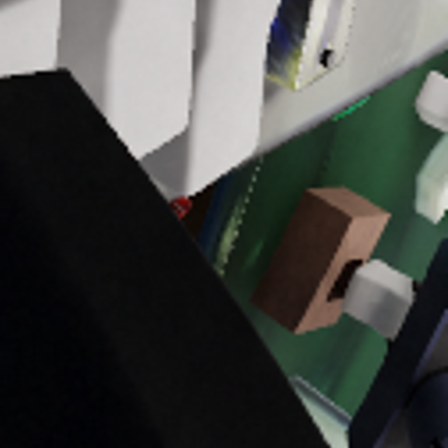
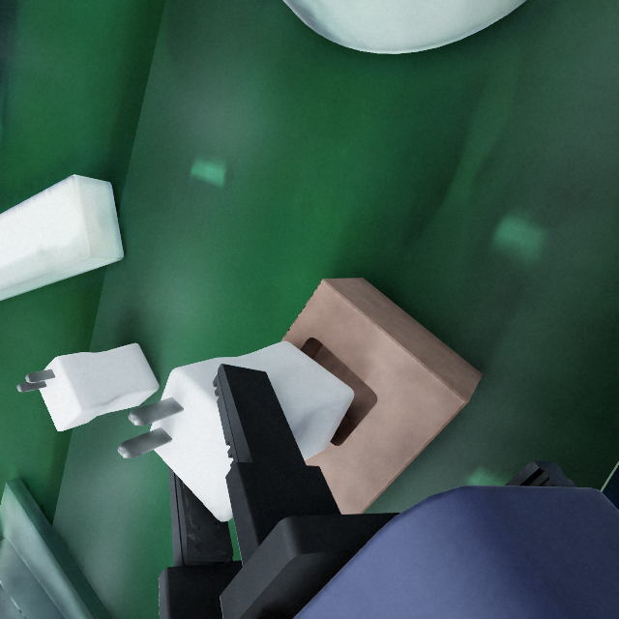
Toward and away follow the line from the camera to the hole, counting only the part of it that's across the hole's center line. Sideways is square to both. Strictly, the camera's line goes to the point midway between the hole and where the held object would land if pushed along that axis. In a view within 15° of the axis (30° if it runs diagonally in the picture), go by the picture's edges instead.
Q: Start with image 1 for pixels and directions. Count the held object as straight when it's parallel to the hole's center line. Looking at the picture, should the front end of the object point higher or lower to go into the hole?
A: higher

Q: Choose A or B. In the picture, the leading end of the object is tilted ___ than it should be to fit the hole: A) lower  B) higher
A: A

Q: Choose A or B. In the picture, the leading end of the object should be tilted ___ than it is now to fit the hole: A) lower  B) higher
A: B

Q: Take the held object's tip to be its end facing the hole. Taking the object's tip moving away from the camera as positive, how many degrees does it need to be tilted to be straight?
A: 2°

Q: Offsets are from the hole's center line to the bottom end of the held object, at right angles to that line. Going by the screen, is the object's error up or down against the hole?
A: The error is up on the screen.

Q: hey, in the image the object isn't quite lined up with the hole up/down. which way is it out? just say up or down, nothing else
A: up

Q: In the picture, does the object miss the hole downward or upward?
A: It misses upward in the picture.

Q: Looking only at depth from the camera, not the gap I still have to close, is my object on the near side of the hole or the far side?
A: It's on the far side.

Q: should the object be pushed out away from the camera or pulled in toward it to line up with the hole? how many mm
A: pulled in toward the camera, 3.6 mm

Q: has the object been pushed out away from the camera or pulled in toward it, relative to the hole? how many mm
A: pushed out away from the camera, 3.6 mm
